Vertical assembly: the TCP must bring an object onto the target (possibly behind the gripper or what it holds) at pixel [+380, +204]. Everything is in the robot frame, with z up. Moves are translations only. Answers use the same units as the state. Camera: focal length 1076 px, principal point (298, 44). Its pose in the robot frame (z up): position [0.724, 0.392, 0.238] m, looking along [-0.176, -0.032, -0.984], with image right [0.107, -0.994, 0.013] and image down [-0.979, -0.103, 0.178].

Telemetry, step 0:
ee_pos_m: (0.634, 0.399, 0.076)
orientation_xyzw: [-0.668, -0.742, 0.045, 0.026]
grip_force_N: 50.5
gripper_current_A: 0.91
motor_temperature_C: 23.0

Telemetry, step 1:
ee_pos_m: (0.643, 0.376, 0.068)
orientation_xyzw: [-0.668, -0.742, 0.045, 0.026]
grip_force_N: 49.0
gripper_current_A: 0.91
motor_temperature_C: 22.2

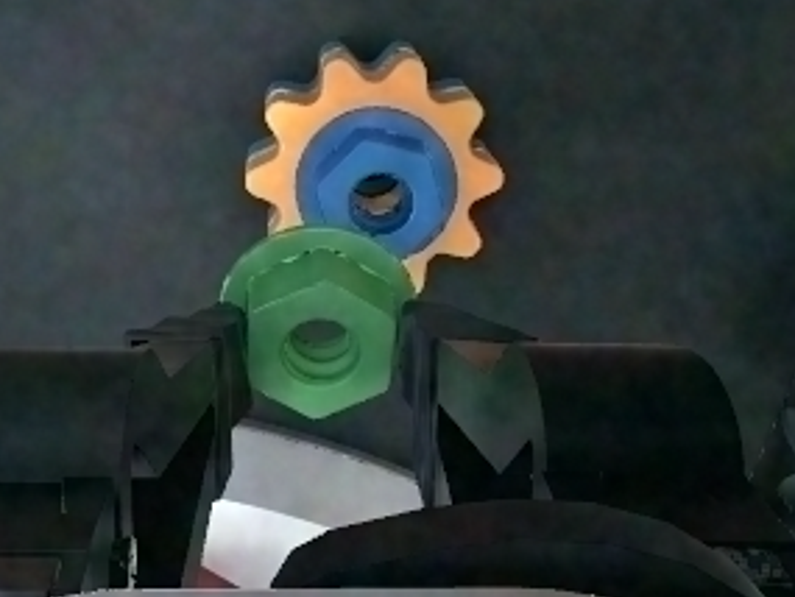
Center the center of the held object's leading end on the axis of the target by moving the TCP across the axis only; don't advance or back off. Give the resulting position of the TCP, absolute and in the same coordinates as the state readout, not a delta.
(0.653, 0.364, 0.068)

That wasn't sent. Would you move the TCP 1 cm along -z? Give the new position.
(0.643, 0.376, 0.058)

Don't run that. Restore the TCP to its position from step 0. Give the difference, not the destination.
(-0.009, 0.023, 0.008)
